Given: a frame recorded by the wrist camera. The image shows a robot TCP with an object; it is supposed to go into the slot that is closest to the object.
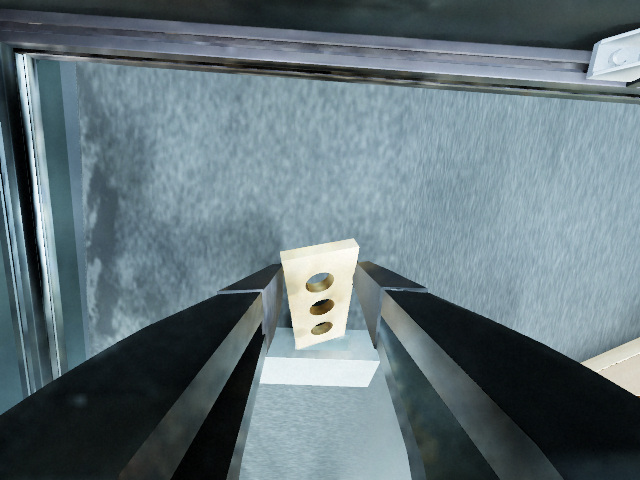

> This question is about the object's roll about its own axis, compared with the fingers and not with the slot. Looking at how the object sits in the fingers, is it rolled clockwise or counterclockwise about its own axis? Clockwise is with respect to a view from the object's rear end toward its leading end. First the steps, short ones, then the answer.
Across its leading end, its midline runs from (296, 345) to (342, 331)
Square in the fingers, that would run from (295, 338) to (344, 338)
So it's rolled about 17° counterclockwise
=> counterclockwise
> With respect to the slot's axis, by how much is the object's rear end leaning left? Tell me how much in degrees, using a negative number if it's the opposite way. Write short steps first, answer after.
Leading end at (319, 338)
50 mm back along its center line: (320, 283)
If it were straight, that would be at (320, 287)
The difference has a component of 0.2 px left
At about 2.29 px/mm, that's 0.2 / 2.29 = 0.1 mm
Its rear end leans asin(0.1 / 50) = 0° that way
=> 0
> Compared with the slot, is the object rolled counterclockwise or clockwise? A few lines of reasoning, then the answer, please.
Across its leading end, its midline runs from (296, 345) to (342, 331)
Matched to the slot, that would run from (295, 337) to (344, 338)
So it's rolled about 19° counterclockwise
=> counterclockwise
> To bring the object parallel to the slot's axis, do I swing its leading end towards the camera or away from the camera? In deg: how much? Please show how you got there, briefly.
Leading end at (319, 338)
50 mm back along its center line: (320, 283)
If it were straight, that would be at (320, 287)
The difference has a component of 3.3 px away from the camera
At about 1.89 px/mm, that's 3.3 / 1.89 = 1.7 mm
Its rear end leans asin(1.7 / 50) = 2° that way, so its leading end points towards the camera
=> 2° away
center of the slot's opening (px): (323, 341)
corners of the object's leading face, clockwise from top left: (295, 340), (340, 327), (344, 335), (297, 349)
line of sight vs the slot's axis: 23°
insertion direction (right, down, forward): [-0.01, 0.74, 0.67]
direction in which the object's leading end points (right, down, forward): [0.00, 0.76, 0.65]
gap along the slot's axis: 5.1 mm
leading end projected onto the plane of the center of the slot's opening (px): (319, 341)
